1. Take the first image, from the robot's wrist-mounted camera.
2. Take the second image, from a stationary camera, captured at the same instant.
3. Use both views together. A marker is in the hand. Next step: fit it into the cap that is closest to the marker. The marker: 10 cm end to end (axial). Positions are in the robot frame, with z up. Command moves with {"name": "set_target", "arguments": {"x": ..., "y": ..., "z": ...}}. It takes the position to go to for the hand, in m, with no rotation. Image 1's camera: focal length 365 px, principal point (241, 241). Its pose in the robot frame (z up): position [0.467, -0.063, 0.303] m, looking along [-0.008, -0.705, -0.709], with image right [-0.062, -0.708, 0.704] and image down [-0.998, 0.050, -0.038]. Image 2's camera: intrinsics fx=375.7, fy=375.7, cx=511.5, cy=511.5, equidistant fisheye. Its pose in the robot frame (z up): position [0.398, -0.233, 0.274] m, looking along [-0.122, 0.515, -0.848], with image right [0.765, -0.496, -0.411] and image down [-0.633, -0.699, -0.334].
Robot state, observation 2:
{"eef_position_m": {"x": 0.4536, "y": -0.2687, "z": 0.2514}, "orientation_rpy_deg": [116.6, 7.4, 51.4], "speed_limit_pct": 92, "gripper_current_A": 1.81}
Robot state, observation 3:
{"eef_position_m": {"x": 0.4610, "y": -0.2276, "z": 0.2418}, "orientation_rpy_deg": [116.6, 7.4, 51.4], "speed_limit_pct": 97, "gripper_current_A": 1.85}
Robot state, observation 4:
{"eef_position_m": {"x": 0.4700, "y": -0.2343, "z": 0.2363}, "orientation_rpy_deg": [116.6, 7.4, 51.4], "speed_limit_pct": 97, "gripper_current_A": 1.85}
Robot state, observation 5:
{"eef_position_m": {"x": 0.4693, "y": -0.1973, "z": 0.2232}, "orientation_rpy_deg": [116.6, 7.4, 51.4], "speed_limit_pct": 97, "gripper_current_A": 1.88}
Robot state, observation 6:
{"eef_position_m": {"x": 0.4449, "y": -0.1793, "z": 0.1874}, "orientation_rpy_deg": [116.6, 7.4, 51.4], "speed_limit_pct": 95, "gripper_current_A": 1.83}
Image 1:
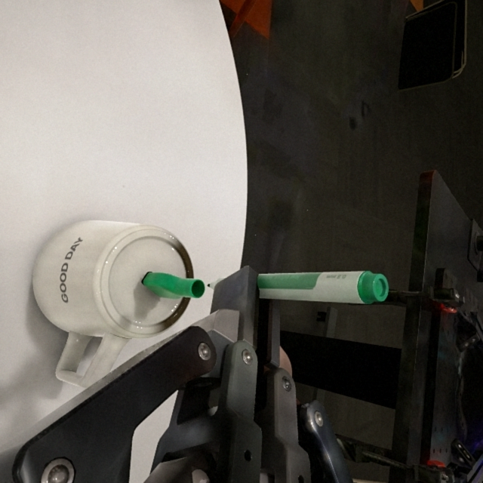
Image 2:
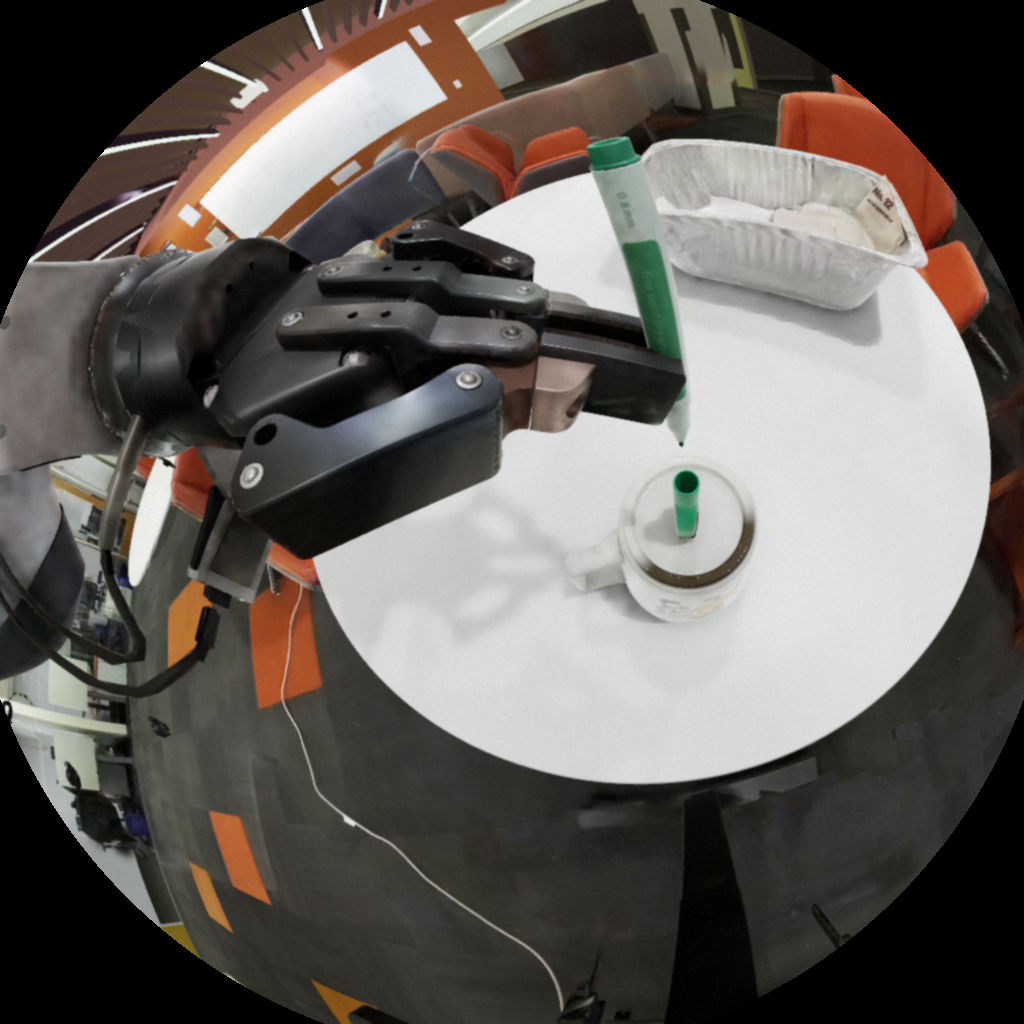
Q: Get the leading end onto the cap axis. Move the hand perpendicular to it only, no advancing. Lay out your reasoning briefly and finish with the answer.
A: Now at {"x": 0.4449, "y": -0.1793, "z": 0.1874}
Move by {"x": -0.0034, "y": -0.0059, "z": 0.0000}
x: 0.4449 - 0.0034 = 0.4415
y: -0.1793 - 0.0059 = -0.1852
z: 0.1874 + 0.0000 = 0.1874
=> {"name": "set_target", "arguments": {"x": 0.4415, "y": -0.1852, "z": 0.1874}}
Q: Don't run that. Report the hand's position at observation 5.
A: {"x": 0.4693, "y": -0.1973, "z": 0.2232}
